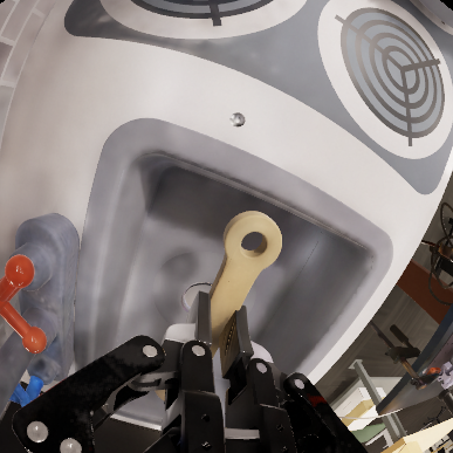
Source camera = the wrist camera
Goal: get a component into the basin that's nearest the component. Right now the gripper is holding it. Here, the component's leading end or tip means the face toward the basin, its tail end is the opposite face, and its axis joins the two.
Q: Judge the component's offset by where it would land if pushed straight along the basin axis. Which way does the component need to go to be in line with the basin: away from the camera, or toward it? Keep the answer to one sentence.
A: It needs to go away from the camera.
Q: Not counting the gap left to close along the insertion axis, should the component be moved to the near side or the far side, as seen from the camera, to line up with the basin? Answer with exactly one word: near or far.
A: far
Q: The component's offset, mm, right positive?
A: 1 mm
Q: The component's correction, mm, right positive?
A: -1 mm
